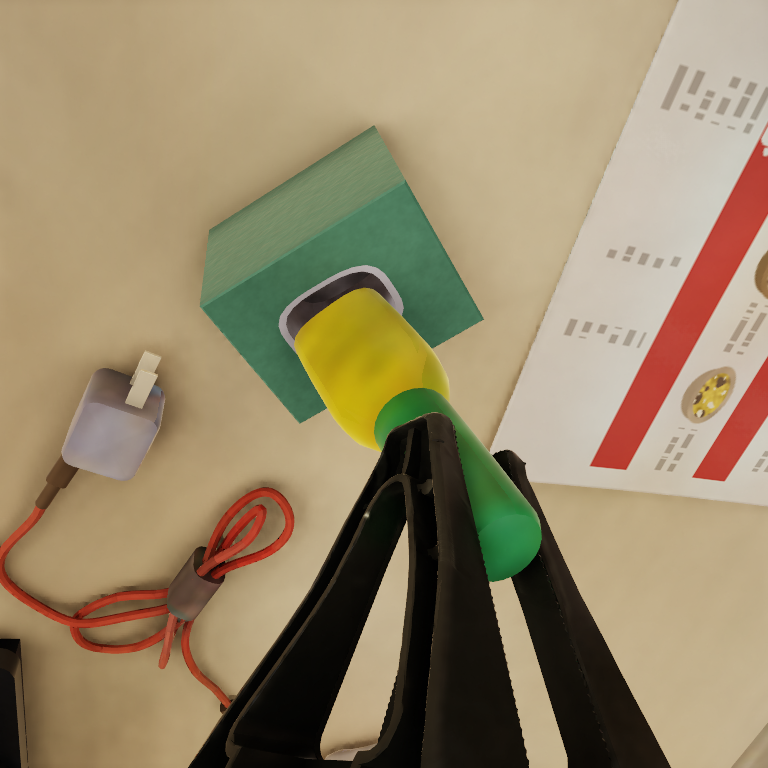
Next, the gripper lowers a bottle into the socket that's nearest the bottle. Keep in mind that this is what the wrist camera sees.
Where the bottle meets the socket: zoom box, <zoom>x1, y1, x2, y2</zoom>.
<zoom>140, 240, 450, 550</zoom>
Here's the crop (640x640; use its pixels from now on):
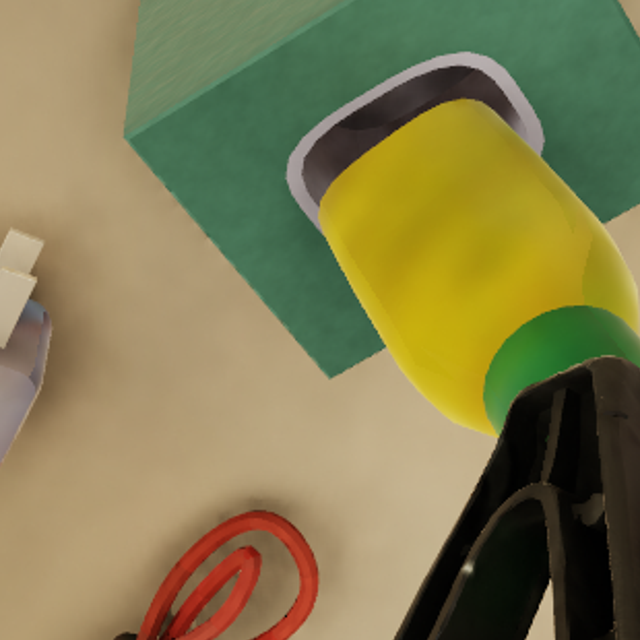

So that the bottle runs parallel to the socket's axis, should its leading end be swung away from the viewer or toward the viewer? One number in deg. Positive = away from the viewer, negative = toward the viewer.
-4

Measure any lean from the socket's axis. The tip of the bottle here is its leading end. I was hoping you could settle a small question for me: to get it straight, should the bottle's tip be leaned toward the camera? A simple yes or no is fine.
Yes

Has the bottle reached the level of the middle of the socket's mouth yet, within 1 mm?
no

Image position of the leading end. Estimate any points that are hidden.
(419, 186)

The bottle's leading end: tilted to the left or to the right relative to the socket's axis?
left

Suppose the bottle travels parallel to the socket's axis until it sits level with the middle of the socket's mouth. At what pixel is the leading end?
(413, 158)

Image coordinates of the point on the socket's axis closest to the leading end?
(422, 187)

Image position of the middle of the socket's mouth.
(416, 158)
